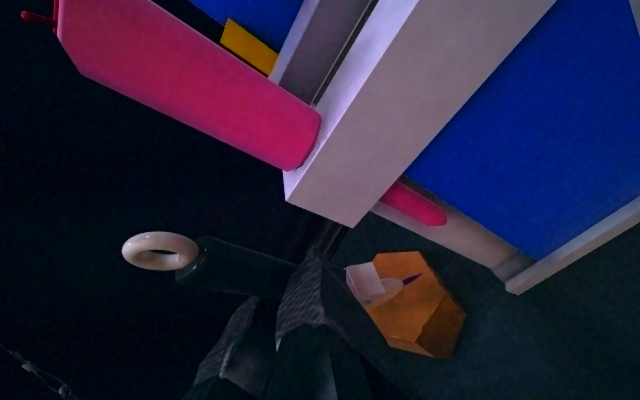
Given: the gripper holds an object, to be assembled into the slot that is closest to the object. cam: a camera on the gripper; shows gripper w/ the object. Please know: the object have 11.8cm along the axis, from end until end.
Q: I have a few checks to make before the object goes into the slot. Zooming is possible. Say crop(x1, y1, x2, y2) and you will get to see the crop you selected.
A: crop(170, 100, 470, 400)
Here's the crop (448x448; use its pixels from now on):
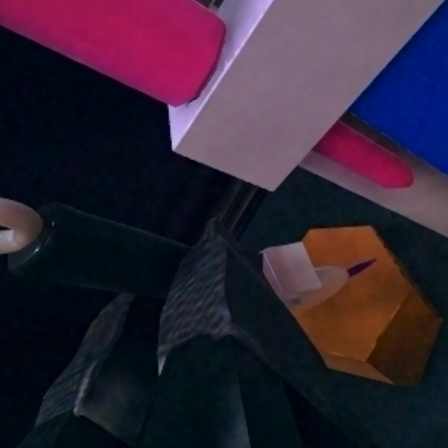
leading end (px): (313, 304)
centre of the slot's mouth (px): (331, 282)
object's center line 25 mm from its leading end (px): (283, 297)
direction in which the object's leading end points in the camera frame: [0.58, 0.43, 0.69]
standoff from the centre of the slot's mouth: 13.8 mm
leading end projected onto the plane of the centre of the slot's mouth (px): (331, 318)
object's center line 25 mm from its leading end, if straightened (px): (277, 275)
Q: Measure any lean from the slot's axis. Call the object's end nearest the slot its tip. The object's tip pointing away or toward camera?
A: away
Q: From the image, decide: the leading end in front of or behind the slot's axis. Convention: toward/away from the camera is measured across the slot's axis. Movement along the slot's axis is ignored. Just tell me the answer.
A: in front
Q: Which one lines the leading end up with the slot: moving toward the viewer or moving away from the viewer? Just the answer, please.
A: away
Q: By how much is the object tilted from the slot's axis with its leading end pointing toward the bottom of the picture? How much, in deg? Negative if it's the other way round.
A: -9
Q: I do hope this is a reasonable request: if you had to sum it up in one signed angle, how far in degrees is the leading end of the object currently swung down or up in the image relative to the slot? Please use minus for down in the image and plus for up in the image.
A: +9°
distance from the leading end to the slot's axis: 14.8 mm
